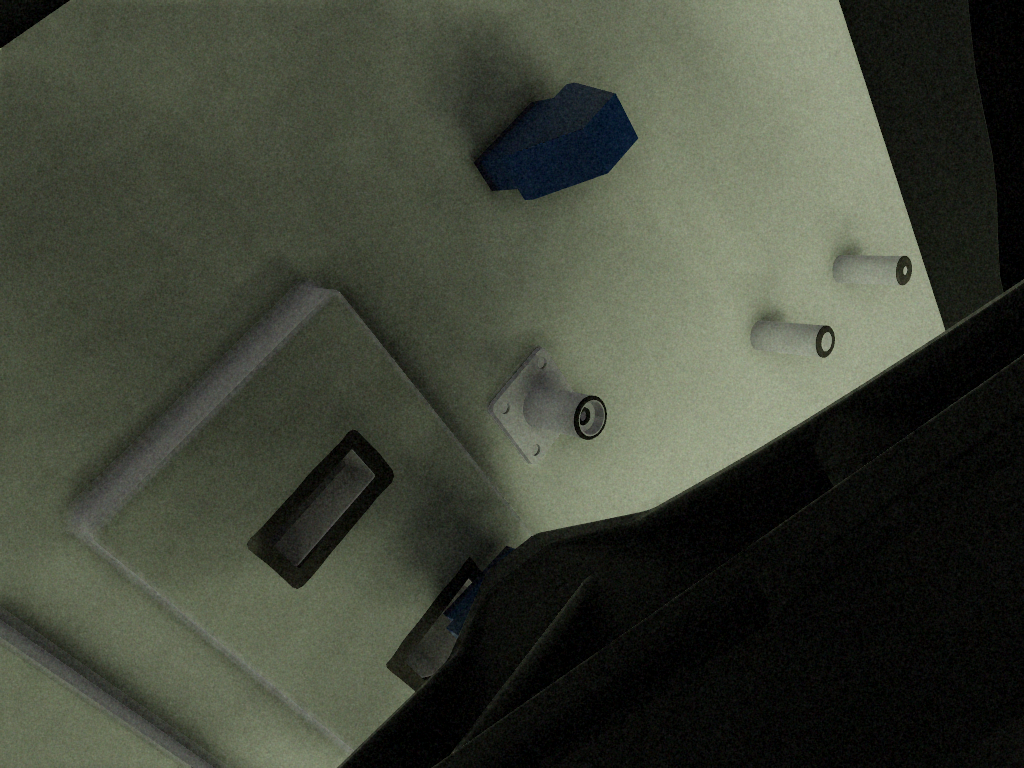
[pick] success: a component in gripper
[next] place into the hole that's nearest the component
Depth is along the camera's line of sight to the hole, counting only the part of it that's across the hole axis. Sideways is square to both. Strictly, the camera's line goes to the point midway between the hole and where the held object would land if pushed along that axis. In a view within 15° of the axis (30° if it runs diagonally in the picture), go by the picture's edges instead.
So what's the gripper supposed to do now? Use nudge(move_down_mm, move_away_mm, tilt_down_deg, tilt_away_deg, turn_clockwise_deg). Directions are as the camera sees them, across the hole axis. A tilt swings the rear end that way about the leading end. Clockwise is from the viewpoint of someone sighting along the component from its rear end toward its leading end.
nudge(9.1, 0.4, 0, 19, 0)
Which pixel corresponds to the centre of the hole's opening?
(452, 633)
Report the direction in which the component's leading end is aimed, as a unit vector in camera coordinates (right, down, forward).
[-0.39, 0.05, 0.92]
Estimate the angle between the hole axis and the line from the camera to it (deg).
42°
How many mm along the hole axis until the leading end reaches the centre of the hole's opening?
4 mm
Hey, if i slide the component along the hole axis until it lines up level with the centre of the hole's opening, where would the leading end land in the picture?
(474, 587)
